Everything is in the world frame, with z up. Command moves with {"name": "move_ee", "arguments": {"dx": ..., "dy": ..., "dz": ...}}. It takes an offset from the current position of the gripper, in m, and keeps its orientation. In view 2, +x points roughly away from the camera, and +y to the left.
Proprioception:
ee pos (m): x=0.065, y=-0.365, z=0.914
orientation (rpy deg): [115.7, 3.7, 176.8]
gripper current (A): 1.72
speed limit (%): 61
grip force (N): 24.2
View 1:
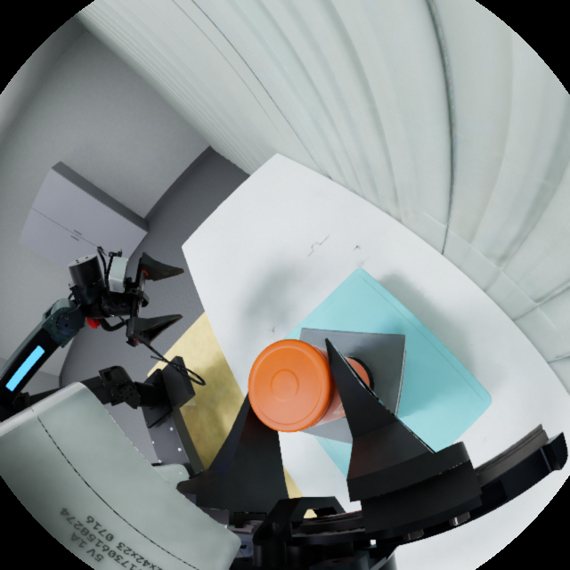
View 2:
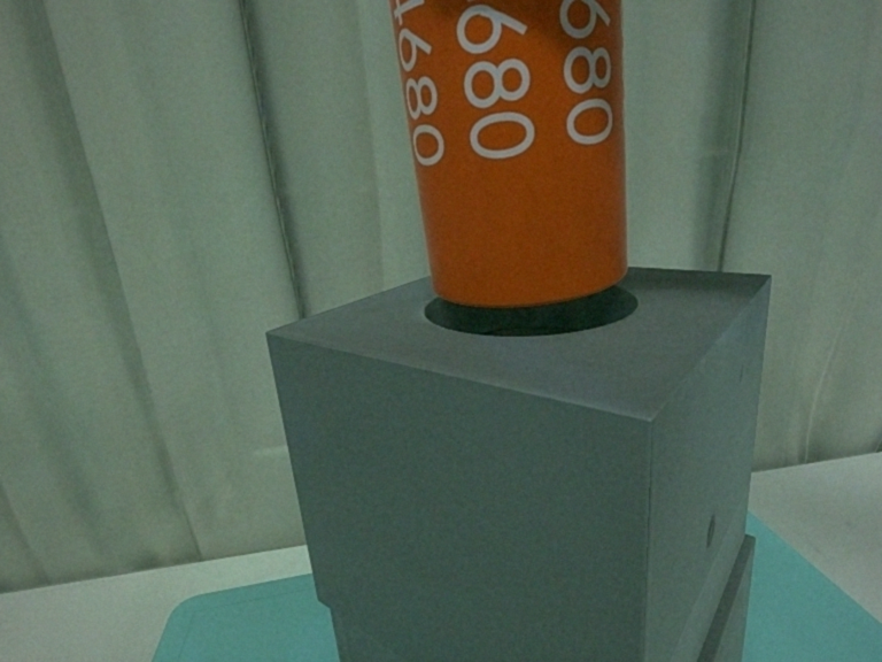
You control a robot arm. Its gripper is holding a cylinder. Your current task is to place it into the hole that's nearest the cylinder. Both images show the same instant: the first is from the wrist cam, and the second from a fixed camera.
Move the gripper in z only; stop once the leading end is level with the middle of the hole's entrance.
{"name": "move_ee", "arguments": {"dx": 0.000, "dy": 0.000, "dz": -0.006}}

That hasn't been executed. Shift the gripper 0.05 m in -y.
{"name": "move_ee", "arguments": {"dx": 0.000, "dy": -0.050, "dz": 0.000}}
